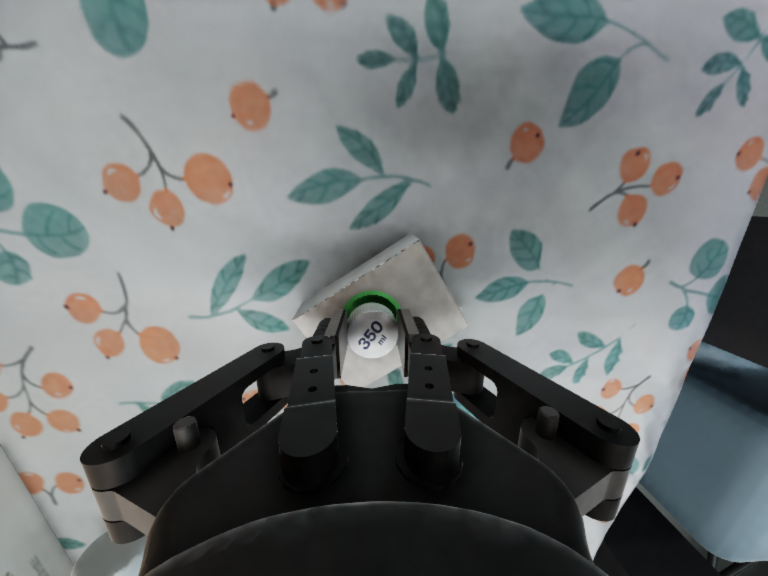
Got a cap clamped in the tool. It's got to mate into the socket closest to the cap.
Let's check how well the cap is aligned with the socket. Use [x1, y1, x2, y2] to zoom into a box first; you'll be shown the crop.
[320, 300, 420, 400]
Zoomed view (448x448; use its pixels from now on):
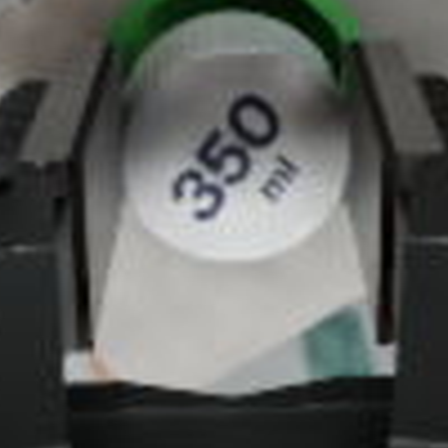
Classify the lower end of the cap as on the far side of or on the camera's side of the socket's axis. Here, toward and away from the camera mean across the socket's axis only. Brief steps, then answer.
Leading end at [231, 113], socket at [233, 89]
Gap along the axis ≈ 2.3 mm
Pushed straight in, it lands at [230, 106]
Its miss has a component of 16.6 px away from the camera
Scale that way ≈ 6.64 px/mm
Offset = 16.6 / 6.64 = 2.5 mm
Answer: Far side
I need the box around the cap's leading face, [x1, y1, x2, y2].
[121, 10, 338, 211]
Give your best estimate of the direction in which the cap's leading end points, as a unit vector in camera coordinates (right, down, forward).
[-0.09, -0.27, 0.96]
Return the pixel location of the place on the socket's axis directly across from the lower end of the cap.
[233, 96]
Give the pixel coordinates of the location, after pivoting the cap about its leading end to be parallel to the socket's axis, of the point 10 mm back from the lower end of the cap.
[234, 147]
